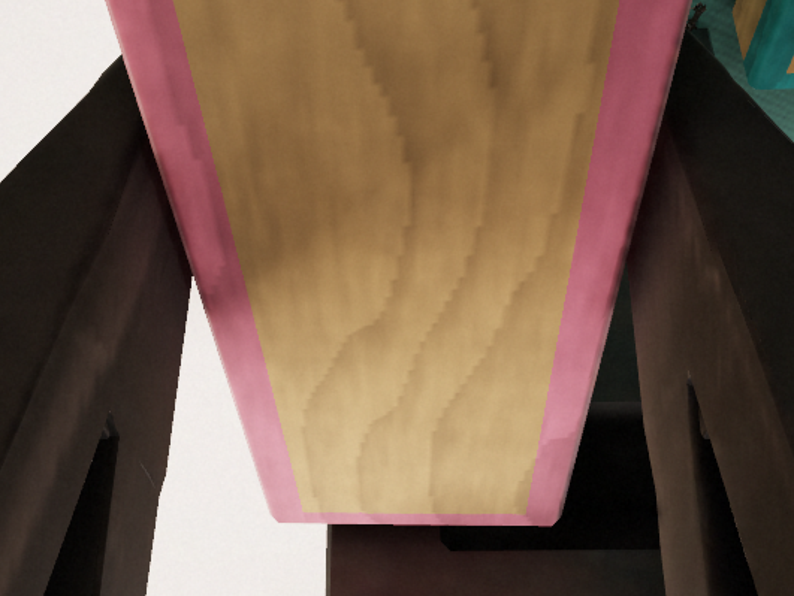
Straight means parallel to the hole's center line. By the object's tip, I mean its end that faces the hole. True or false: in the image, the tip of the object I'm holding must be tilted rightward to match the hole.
False

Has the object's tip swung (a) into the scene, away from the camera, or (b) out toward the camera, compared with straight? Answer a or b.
b

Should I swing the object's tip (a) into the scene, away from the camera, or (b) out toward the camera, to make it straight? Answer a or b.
a

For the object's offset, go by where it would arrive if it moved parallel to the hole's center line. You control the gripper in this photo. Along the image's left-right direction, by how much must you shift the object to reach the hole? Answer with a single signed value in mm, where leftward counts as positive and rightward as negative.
-19.1 mm

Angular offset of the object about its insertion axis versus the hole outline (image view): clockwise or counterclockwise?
clockwise

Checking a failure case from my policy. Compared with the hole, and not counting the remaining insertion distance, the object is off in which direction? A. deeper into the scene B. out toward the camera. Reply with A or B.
B

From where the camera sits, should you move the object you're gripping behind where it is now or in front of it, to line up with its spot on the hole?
Behind
